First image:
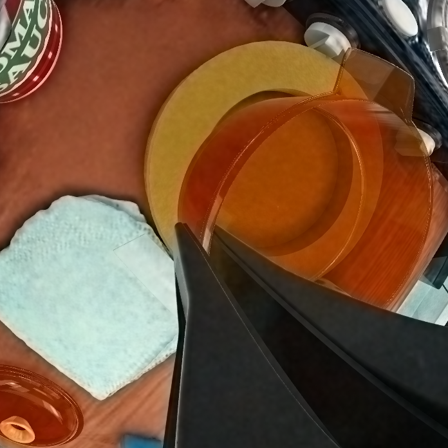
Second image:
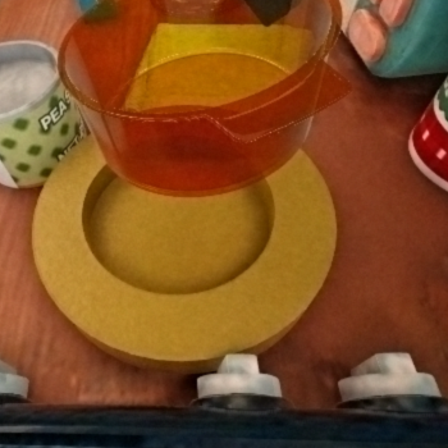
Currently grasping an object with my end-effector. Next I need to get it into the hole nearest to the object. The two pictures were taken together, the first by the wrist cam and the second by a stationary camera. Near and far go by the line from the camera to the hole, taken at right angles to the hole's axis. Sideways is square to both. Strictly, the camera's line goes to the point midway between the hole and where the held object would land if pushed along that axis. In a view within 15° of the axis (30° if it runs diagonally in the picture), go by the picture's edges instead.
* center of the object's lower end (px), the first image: [283, 206]
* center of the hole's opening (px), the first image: [284, 175]
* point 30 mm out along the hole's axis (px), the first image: [314, 185]
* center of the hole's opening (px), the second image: [174, 203]
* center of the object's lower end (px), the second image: [197, 113]
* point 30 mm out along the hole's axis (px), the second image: [170, 160]
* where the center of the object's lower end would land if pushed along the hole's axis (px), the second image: [197, 175]
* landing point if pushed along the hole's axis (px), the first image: [249, 187]
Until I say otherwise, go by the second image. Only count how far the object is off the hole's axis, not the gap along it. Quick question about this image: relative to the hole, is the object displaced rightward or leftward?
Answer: It's displaced rightward.
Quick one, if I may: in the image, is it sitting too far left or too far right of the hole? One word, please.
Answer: right
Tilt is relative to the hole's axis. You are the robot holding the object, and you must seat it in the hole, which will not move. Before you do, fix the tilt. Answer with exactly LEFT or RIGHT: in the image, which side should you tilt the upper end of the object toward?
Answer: RIGHT
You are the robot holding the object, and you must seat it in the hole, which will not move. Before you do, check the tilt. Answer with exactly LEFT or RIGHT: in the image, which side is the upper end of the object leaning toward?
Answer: LEFT
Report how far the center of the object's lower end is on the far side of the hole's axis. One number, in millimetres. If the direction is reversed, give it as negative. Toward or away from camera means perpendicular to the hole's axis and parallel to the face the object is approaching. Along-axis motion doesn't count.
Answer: 16.1
